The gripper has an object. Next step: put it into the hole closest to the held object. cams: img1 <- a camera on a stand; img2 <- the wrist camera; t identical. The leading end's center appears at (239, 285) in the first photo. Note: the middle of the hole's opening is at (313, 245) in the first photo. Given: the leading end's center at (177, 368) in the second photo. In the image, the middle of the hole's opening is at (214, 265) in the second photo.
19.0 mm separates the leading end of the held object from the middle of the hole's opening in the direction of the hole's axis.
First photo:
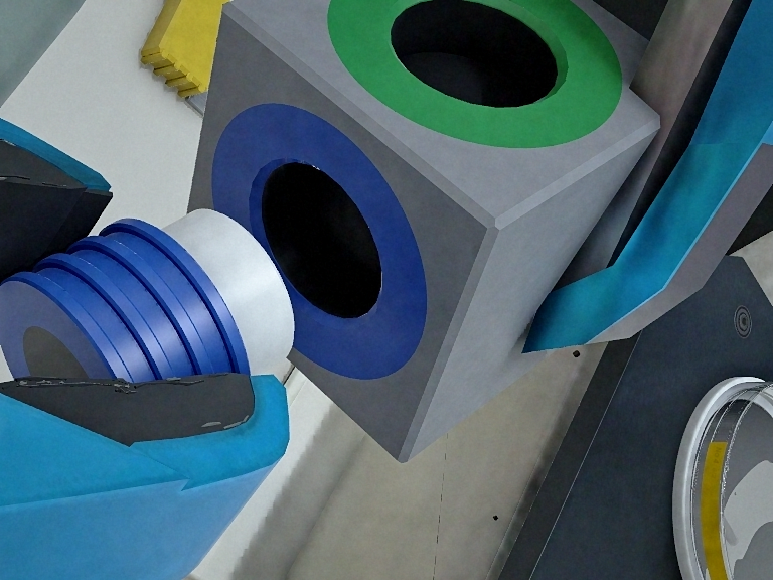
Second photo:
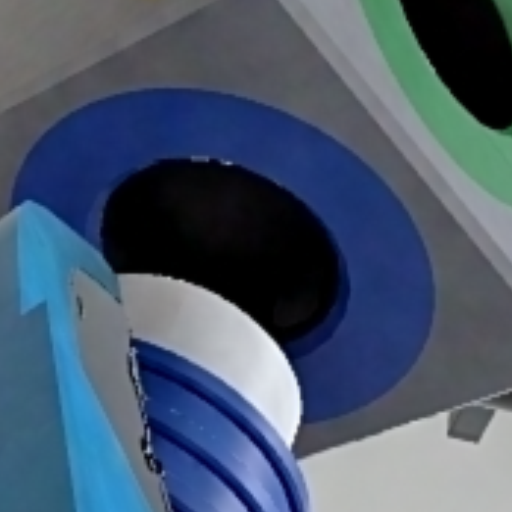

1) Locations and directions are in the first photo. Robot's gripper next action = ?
Tilt the object's back end 4° closer to the camera, pivoting on its leading end. Then slide it straight in.
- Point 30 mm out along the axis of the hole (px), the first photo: (196, 312)
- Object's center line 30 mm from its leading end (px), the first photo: (107, 363)
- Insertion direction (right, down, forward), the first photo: [0.67, -0.42, 0.61]
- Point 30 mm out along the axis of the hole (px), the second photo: (156, 439)
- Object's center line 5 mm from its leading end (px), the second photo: (164, 398)
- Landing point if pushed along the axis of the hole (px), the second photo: (213, 262)
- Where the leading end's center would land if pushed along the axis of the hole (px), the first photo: (311, 243)
